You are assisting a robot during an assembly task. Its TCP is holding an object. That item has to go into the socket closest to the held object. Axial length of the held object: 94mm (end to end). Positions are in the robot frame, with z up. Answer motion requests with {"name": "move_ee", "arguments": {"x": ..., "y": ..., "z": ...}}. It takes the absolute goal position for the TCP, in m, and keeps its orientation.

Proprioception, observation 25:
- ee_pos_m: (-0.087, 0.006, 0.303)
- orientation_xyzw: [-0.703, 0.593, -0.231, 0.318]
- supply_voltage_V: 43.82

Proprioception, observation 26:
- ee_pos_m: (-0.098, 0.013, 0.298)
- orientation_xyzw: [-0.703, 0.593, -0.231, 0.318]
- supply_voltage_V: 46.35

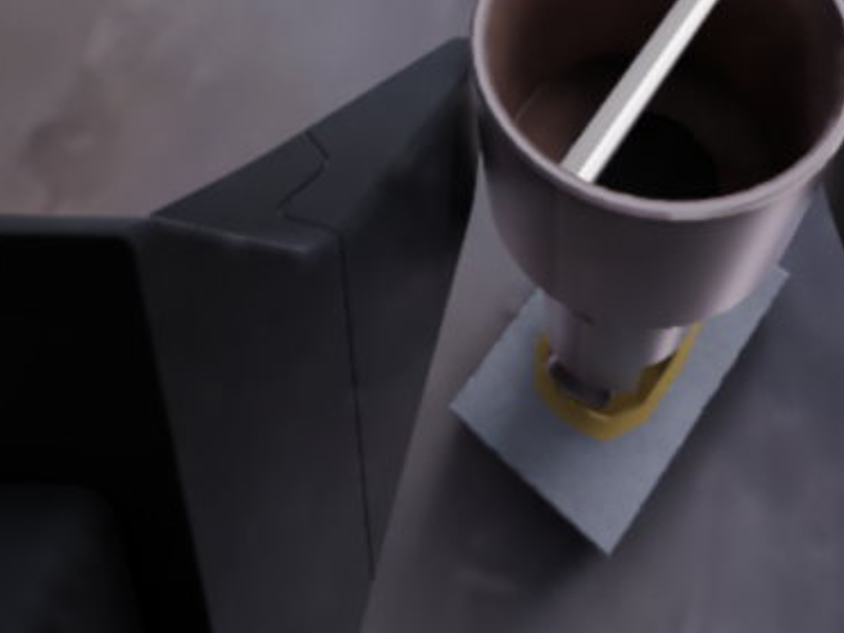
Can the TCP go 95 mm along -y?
{"name": "move_ee", "arguments": {"x": -0.098, "y": -0.082, "z": 0.298}}
